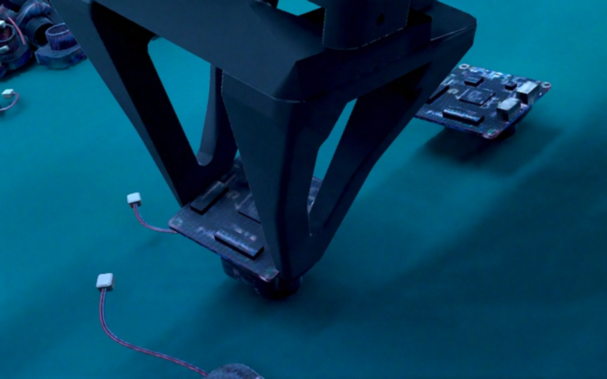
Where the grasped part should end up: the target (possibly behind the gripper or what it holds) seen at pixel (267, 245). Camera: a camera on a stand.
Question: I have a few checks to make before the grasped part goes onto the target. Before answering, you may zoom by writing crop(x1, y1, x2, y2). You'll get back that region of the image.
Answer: crop(80, 60, 320, 300)
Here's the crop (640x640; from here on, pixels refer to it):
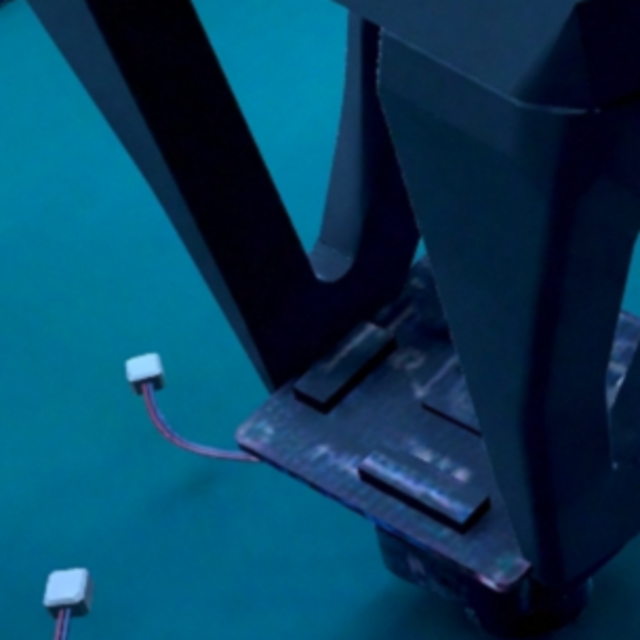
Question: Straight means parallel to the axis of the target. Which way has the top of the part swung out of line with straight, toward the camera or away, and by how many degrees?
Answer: Toward the camera, 13°
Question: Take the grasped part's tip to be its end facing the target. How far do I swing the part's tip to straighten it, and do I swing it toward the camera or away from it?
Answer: 13°, toward the camera
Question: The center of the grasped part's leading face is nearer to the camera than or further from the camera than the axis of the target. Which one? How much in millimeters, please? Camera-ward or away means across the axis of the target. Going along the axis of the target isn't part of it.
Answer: 0 mm
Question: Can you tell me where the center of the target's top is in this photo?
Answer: (500, 495)
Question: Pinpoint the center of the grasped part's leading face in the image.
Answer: (479, 408)
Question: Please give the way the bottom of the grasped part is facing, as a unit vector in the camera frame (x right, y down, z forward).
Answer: [0.08, 0.70, 0.71]
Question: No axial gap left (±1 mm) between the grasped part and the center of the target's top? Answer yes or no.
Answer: no
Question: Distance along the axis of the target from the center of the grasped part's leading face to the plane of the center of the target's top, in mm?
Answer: 12 mm
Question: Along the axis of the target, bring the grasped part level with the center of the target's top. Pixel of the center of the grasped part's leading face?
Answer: (499, 497)
